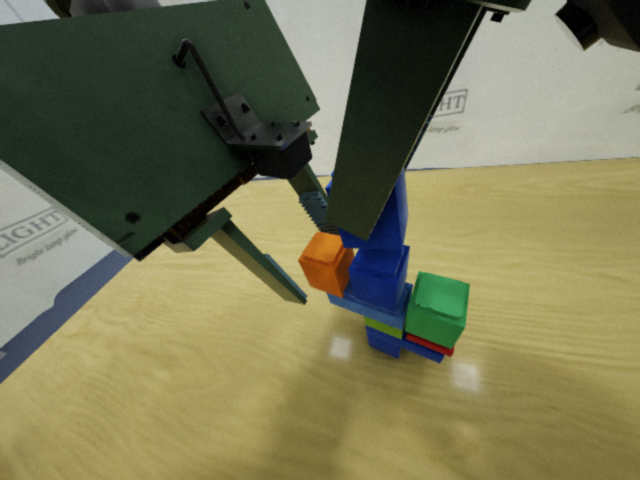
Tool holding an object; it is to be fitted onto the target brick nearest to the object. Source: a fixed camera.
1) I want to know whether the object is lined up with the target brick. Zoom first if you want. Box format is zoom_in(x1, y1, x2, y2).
zoom_in(340, 180, 450, 290)
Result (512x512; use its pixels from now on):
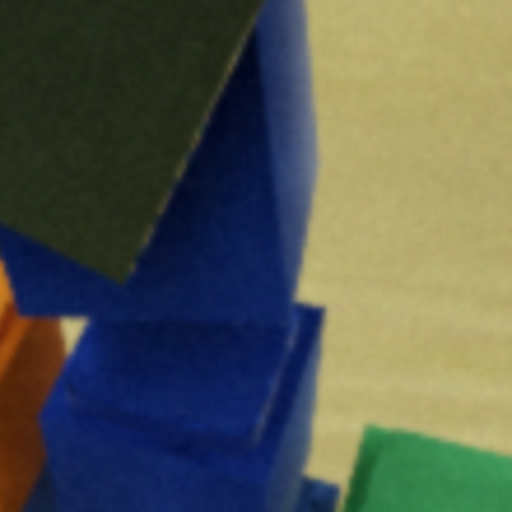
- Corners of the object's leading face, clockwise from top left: [84, 174], [319, 163], [291, 325], [18, 318]
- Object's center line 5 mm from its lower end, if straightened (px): [171, 210]
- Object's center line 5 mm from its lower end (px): [166, 207]
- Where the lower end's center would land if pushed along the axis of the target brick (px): [177, 339]
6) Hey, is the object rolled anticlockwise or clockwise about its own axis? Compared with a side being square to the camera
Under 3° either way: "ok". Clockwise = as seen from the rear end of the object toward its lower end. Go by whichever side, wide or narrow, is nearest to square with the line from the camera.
Clockwise
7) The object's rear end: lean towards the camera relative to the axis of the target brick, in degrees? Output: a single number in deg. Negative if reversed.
-8
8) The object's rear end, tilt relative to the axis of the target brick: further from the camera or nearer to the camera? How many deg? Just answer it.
Further, 8°
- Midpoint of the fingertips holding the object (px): [102, 118]
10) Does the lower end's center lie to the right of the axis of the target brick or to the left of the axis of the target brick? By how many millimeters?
Left, 1 mm
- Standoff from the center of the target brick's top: 20 mm
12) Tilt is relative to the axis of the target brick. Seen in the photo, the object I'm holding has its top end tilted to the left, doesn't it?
Yes
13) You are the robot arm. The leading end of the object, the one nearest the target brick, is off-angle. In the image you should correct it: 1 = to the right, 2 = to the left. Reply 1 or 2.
2
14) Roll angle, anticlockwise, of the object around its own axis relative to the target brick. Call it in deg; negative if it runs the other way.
8
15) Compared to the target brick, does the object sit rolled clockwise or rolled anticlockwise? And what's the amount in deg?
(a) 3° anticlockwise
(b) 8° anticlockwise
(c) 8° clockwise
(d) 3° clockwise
b
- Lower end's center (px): [172, 239]
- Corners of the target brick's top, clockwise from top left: [124, 255], [306, 293], [251, 443], [55, 388]
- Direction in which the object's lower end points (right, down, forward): [0.30, 0.77, 0.56]
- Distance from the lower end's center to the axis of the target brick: 1 mm
